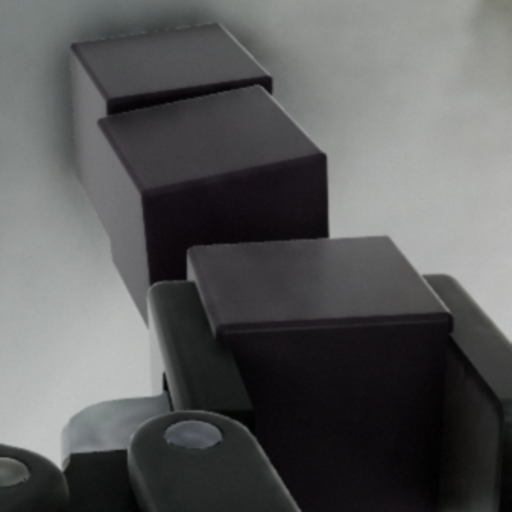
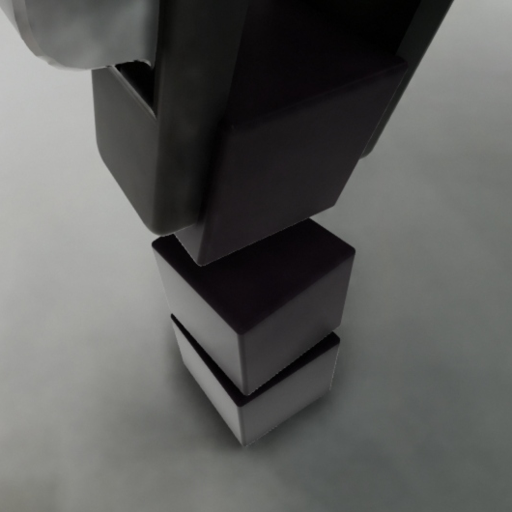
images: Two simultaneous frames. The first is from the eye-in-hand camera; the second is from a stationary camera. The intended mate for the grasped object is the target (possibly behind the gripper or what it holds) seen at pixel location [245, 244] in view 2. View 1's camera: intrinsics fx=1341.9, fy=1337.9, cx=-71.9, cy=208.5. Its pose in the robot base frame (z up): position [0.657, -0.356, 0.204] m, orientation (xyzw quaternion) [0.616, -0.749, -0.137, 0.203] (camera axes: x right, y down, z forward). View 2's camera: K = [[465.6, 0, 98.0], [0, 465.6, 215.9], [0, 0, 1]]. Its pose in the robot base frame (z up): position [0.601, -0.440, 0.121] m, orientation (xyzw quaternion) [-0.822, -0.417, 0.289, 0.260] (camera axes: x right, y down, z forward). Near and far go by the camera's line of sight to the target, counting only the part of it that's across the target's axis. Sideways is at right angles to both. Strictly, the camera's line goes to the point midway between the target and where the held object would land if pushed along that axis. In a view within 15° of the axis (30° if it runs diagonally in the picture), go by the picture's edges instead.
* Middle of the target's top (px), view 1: [241, 255]
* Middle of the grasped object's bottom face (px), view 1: [287, 331]
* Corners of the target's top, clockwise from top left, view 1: [141, 192], [330, 153], [334, 314], [156, 352]
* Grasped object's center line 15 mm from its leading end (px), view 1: [313, 383]
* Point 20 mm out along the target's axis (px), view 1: [296, 334]
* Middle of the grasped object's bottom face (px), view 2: [220, 182]
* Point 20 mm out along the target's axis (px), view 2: [240, 161]
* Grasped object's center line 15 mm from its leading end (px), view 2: [237, 109]
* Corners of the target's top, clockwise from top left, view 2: [147, 241], [250, 175], [359, 248], [239, 335]
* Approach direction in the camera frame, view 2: [0.26, 0.67, 0.70]
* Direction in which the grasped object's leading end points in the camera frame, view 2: [0.04, 0.64, 0.77]
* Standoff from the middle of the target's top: 13.7 mm
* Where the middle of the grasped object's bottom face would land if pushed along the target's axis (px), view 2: [226, 235]
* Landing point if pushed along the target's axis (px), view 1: [250, 277]

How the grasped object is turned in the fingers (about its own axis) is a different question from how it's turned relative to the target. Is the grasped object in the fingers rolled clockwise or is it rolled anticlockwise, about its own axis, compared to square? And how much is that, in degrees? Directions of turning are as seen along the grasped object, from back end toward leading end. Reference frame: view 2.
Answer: 1.4 degrees anticlockwise

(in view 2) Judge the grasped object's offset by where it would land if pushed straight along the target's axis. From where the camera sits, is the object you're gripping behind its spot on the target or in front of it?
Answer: Behind

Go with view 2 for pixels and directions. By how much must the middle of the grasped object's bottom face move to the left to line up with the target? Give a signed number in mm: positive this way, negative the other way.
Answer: -3.3

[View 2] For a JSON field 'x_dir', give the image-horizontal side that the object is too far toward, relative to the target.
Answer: left

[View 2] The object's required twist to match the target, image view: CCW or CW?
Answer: CCW

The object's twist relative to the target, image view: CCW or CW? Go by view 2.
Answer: CW

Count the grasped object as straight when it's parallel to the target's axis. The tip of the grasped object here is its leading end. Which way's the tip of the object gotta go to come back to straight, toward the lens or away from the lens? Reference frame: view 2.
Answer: Toward

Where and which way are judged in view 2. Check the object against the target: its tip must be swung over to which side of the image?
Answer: Right

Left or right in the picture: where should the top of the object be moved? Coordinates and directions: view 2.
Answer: Left
